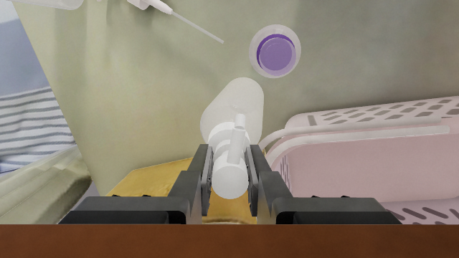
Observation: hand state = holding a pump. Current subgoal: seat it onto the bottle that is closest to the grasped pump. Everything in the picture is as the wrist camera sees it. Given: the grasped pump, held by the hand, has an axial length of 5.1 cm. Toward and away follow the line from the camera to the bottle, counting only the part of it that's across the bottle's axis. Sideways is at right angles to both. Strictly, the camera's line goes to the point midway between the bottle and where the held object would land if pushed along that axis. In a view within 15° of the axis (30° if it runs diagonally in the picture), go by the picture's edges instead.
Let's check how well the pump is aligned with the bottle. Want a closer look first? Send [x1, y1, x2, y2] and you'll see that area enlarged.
[140, 70, 280, 210]
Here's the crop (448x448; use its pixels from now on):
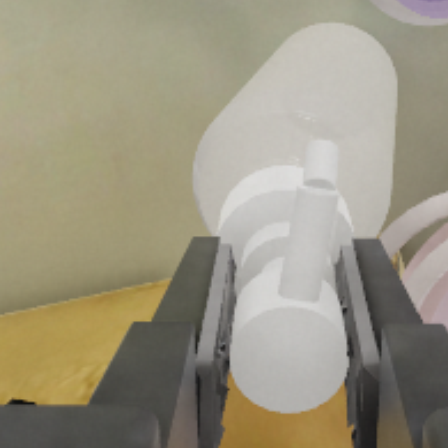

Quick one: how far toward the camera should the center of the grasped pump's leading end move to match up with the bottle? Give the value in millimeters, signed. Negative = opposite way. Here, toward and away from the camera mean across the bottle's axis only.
-3.5

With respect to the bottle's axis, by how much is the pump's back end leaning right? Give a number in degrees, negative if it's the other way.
7

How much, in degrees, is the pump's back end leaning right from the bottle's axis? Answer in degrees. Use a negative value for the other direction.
7

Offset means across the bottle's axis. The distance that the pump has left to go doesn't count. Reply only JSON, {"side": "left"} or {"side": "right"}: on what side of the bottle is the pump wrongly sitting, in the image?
{"side": "right"}

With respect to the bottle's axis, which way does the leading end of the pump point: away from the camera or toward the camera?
Away

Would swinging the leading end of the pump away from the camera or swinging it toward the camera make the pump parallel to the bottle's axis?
Toward
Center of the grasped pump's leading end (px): (284, 228)
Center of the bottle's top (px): (281, 206)
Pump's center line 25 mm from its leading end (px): (288, 276)
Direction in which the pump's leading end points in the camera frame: [-0.02, -0.26, 0.96]
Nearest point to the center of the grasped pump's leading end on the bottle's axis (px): (267, 239)
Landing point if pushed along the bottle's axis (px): (297, 195)
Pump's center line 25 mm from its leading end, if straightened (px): (262, 286)
